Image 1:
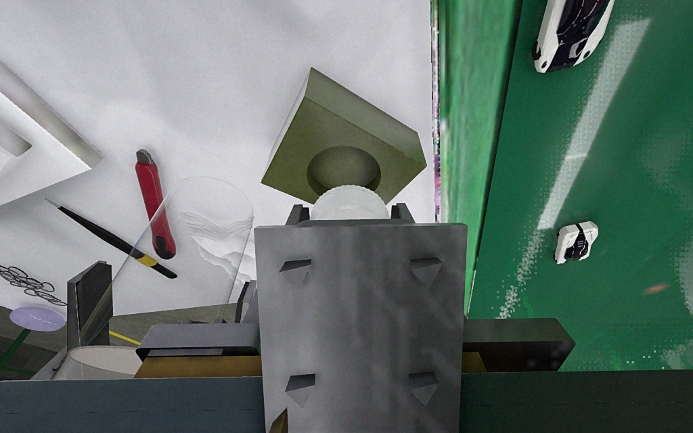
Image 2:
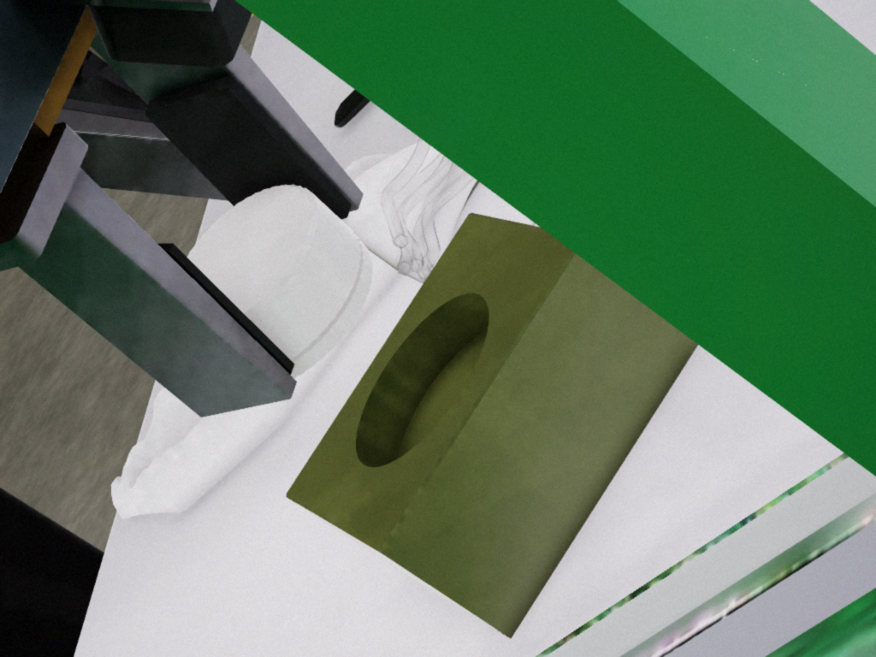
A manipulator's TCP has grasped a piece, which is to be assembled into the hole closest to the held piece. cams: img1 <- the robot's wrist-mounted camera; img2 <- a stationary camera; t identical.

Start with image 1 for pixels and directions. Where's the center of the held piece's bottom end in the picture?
[349, 218]

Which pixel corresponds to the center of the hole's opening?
[343, 177]

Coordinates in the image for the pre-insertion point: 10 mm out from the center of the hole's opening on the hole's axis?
[343, 189]

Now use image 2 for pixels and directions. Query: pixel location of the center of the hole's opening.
[421, 379]

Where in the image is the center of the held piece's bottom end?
[298, 313]

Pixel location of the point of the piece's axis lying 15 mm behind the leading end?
[251, 268]

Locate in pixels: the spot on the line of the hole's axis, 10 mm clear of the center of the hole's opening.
[384, 353]

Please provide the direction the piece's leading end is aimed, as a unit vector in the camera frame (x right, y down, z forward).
[0.60, 0.59, 0.54]

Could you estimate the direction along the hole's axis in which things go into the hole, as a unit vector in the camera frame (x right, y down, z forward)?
[0.76, 0.54, 0.37]

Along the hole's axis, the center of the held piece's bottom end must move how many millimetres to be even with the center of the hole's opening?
31 mm

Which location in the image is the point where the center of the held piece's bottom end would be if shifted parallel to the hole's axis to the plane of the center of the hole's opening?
[414, 393]

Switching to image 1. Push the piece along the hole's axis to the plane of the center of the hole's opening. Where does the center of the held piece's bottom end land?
[349, 178]

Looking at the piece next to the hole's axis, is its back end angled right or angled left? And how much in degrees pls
Right, 1°

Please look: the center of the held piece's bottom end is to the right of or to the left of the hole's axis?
Right

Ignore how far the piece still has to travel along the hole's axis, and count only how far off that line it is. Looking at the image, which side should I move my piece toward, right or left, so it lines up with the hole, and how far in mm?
Left, 3 mm

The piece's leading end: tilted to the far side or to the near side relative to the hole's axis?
Far side

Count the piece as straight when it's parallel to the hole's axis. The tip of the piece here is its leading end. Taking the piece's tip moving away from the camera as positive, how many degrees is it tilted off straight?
14°

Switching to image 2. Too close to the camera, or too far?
Too close.

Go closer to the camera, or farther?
Farther.
